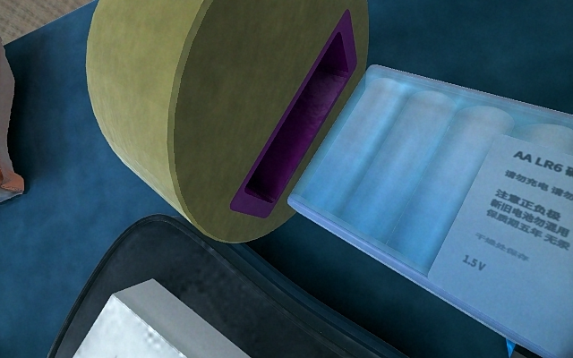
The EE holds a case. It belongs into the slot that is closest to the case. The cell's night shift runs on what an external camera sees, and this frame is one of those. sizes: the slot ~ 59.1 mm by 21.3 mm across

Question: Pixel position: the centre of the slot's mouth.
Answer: (302, 125)
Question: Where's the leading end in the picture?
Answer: (331, 139)
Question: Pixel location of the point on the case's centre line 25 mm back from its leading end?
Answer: (404, 169)
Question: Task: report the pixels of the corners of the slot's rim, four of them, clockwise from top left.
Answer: (339, 28), (349, 74), (272, 204), (242, 191)
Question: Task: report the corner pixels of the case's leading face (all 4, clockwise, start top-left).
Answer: (369, 61), (367, 91), (295, 210), (283, 200)
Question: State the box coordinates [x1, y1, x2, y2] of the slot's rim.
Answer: [242, 28, 349, 204]
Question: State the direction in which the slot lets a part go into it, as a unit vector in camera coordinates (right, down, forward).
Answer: [-0.77, -0.43, 0.46]
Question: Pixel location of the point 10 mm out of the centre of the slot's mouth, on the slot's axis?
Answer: (327, 134)
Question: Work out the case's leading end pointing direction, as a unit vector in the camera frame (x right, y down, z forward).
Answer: [-0.80, -0.44, 0.41]
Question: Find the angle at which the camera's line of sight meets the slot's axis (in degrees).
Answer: 60
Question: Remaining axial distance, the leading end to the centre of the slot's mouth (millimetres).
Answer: 9.9 mm
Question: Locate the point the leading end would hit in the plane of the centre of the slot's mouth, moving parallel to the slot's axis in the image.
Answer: (307, 129)
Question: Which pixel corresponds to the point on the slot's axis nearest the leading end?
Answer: (327, 134)
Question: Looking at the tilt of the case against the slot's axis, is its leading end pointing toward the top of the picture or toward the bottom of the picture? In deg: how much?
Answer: 1° up
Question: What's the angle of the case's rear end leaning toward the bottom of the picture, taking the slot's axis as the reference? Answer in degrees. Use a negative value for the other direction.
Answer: 1
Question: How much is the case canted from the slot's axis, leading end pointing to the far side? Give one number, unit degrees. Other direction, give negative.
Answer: -4
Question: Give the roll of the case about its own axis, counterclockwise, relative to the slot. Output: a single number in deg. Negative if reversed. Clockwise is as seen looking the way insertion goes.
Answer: -5
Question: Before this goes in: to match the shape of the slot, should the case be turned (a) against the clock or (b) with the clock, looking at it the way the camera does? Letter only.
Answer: a
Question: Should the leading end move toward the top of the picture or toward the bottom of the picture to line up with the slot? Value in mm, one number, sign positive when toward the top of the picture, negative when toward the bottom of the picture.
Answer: 0.9
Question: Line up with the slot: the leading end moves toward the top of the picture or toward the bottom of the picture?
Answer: Up
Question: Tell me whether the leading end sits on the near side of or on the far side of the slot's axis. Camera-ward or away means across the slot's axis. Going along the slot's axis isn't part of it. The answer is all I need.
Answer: Far side
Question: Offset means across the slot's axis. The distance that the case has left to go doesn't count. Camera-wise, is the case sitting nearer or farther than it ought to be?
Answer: farther
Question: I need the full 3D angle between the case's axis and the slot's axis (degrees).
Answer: 4
